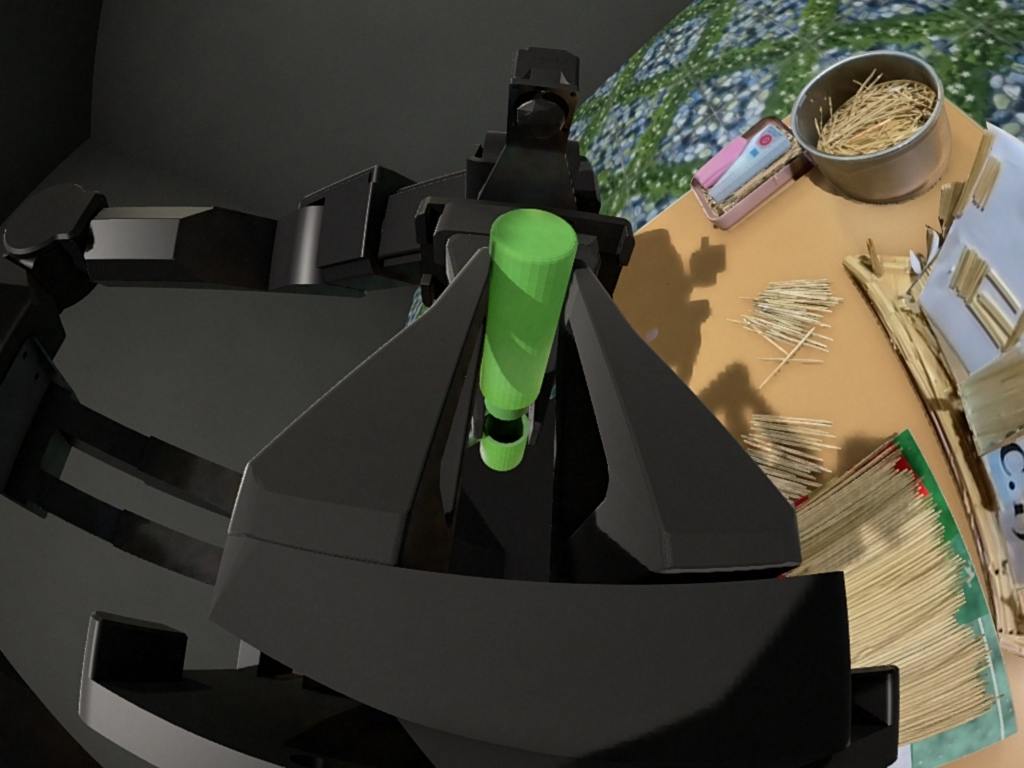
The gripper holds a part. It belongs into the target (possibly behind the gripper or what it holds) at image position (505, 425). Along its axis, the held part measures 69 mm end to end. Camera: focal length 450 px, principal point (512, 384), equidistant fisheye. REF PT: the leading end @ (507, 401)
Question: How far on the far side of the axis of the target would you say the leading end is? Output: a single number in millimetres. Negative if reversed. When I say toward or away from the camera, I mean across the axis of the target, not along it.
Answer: -7.1
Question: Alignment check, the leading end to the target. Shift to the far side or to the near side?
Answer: Far side
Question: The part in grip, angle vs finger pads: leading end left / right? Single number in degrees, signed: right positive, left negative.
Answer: 0
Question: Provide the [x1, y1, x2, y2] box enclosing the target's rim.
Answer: [485, 407, 525, 443]
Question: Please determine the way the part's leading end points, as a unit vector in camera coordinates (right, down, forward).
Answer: [-0.10, 0.56, 0.82]
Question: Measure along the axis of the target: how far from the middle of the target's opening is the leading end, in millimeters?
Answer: 29.3 mm
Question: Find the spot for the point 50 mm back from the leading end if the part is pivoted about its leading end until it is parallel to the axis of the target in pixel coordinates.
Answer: (522, 292)
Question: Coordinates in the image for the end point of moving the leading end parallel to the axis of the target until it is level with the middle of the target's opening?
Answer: (501, 440)
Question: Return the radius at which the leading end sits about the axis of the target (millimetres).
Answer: 7.2 mm
